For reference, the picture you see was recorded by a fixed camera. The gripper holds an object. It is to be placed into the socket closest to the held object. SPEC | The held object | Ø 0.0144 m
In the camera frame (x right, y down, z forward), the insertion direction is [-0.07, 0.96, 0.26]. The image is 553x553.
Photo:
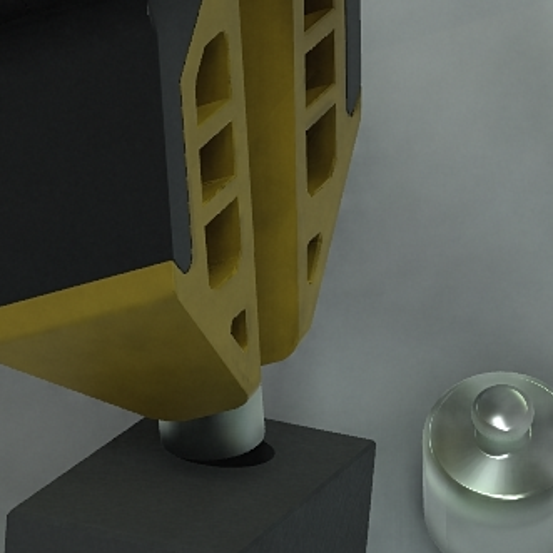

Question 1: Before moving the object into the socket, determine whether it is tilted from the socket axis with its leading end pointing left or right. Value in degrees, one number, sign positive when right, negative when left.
8.9

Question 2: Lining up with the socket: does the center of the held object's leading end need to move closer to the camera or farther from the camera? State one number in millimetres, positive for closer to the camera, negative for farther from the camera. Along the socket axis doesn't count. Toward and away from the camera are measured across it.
-3

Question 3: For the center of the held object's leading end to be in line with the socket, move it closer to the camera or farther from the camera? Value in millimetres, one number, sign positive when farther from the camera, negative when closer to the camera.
3

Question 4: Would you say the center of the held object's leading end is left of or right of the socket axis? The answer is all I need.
left

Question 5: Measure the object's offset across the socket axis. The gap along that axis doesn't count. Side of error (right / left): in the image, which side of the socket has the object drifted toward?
Left

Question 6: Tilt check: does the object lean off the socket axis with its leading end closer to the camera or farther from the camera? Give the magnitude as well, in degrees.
farther, 5.1°
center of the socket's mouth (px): [220, 448]
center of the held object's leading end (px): [213, 440]
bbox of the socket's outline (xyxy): [166, 430, 274, 467]
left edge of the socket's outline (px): [166, 444]
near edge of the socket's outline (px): [219, 467]
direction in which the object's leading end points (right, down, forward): [0.09, 0.94, 0.34]
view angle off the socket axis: 70.8°
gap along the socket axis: 2 mm
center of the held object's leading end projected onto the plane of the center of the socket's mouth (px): [212, 454]
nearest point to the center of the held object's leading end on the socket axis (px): [221, 435]
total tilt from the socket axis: 10.3°
